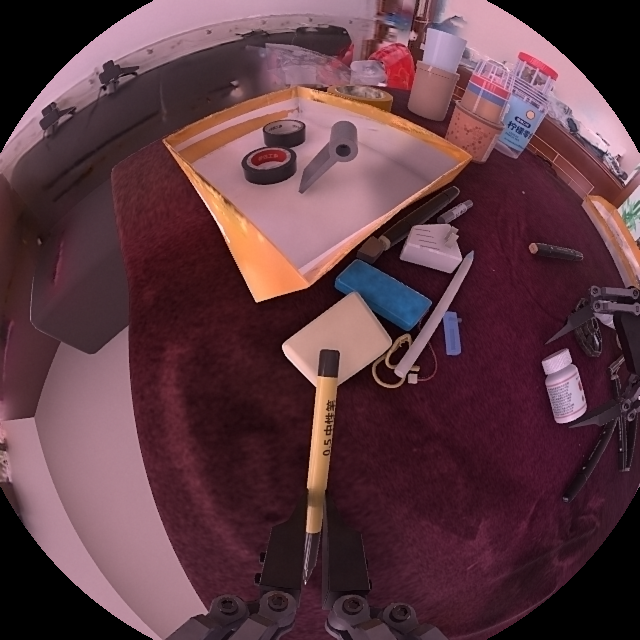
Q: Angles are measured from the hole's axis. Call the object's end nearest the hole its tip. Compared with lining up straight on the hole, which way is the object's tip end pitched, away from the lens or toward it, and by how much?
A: Toward the lens, 13°
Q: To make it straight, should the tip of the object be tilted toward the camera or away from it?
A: The tip should be tilted 13° away from the camera.
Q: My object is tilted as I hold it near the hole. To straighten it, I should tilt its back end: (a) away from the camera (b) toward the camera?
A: b
